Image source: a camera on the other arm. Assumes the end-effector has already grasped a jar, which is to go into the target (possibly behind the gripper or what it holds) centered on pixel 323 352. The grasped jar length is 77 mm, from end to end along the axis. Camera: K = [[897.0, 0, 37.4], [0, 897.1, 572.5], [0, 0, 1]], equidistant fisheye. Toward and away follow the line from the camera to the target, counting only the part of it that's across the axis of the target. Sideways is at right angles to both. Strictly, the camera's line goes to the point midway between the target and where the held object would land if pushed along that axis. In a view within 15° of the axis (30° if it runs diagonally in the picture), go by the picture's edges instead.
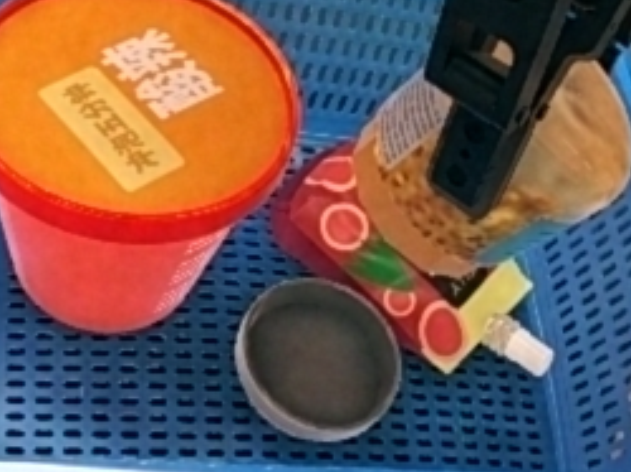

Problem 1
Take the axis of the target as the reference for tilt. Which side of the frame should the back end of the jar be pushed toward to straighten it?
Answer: Left
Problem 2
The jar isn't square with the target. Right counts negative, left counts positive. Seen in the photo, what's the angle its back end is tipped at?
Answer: -14°
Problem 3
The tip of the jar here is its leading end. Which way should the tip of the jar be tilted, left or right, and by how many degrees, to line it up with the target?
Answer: Right, 14 degrees
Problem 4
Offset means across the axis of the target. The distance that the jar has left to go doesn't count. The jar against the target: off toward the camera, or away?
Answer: away
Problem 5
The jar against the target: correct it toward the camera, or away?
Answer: toward the camera
